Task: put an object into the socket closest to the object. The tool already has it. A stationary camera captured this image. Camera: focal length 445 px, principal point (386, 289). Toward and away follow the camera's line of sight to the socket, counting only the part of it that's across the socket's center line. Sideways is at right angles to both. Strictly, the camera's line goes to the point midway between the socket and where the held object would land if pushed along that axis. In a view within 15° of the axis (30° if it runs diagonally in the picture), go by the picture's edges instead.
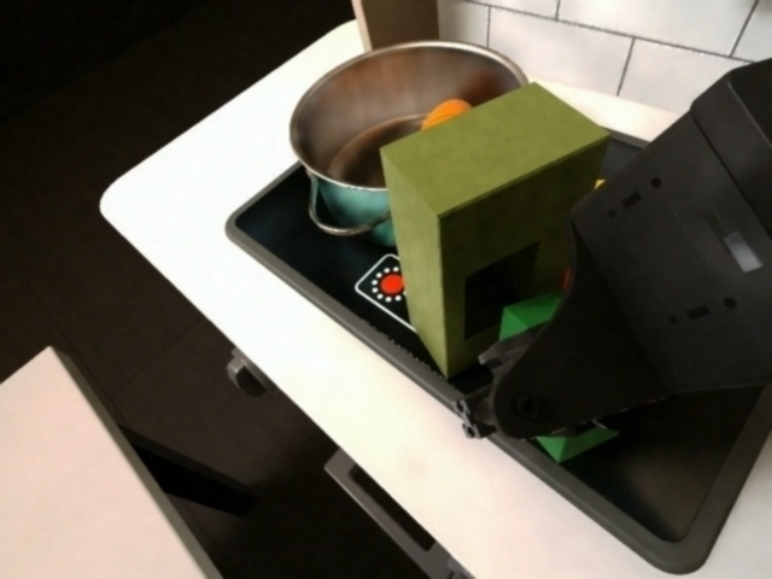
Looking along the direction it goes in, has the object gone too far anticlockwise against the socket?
No

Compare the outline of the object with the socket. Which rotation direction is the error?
Clockwise

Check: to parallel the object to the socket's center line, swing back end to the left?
yes

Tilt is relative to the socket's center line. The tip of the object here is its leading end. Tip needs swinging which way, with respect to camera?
Toward the camera.

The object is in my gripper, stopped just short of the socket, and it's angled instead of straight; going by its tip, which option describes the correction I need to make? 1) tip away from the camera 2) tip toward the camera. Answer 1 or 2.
2

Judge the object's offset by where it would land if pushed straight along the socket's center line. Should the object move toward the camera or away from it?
toward

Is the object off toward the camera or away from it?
away

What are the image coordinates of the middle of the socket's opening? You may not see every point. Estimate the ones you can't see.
(498, 294)

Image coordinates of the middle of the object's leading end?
(525, 340)

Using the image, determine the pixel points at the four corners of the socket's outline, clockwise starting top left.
(465, 277), (540, 239), (525, 308), (464, 340)

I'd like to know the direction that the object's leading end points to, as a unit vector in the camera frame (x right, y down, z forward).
[-0.41, -0.50, 0.76]

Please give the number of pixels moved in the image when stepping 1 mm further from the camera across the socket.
1.3

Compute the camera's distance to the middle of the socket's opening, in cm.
16.1 cm

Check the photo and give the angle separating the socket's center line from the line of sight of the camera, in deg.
64 degrees

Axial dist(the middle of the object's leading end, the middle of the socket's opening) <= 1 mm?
no

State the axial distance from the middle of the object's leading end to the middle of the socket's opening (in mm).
12 mm

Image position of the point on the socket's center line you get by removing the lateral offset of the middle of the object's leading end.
(519, 320)

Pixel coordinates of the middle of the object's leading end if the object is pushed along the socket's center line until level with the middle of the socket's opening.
(506, 316)
